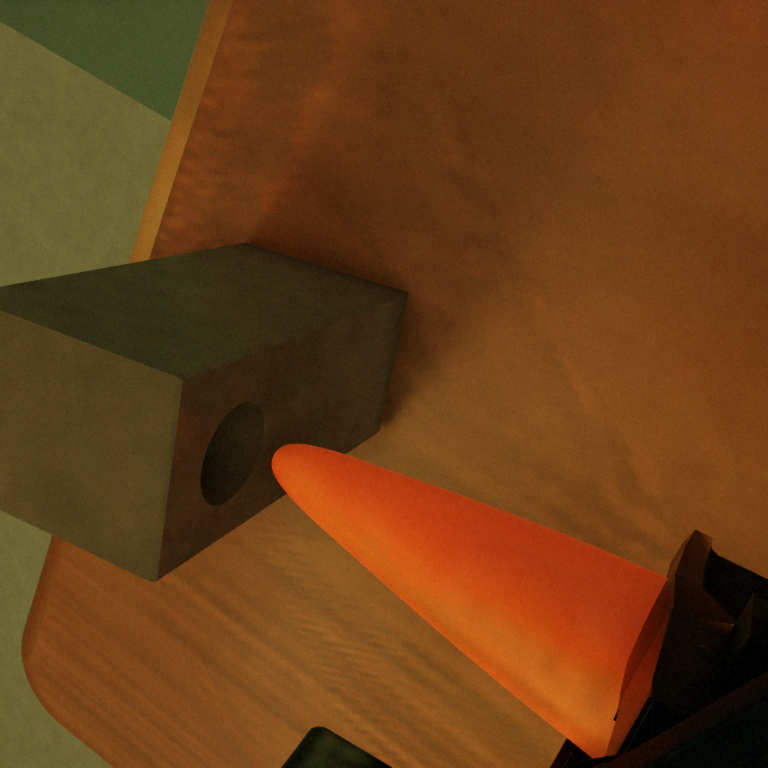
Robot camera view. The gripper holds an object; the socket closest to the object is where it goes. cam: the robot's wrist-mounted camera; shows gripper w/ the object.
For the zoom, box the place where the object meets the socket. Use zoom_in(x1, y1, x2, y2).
zoom_in(110, 280, 550, 720)
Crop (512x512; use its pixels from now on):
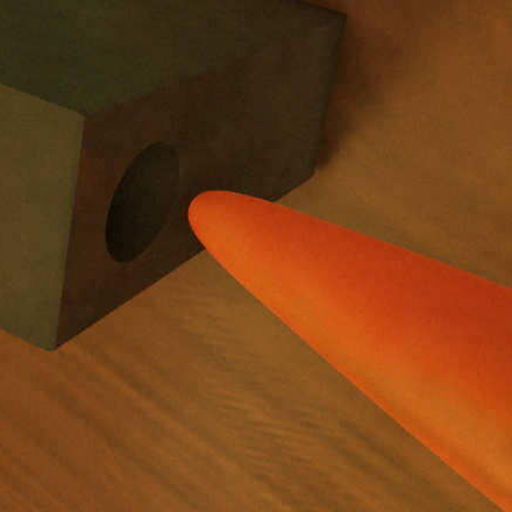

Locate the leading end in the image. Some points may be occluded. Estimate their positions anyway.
(192, 203)

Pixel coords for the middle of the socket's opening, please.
(144, 201)

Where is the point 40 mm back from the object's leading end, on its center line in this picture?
(437, 348)

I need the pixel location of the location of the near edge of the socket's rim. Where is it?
(115, 190)

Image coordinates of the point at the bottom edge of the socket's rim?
(118, 262)

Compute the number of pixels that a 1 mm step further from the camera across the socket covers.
3.1

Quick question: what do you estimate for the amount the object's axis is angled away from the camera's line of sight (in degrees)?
67°

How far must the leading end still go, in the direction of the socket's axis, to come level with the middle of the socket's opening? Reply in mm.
7.1 mm

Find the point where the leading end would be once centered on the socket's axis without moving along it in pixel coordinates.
(186, 218)

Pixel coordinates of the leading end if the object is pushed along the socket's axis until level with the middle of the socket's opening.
(150, 186)

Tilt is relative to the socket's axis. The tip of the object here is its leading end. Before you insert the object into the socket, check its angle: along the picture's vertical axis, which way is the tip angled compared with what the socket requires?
Up

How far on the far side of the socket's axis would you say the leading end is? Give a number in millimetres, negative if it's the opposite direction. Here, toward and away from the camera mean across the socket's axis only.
0.0

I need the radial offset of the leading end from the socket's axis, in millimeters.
2.4 mm

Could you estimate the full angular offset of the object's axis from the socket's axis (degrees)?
8°
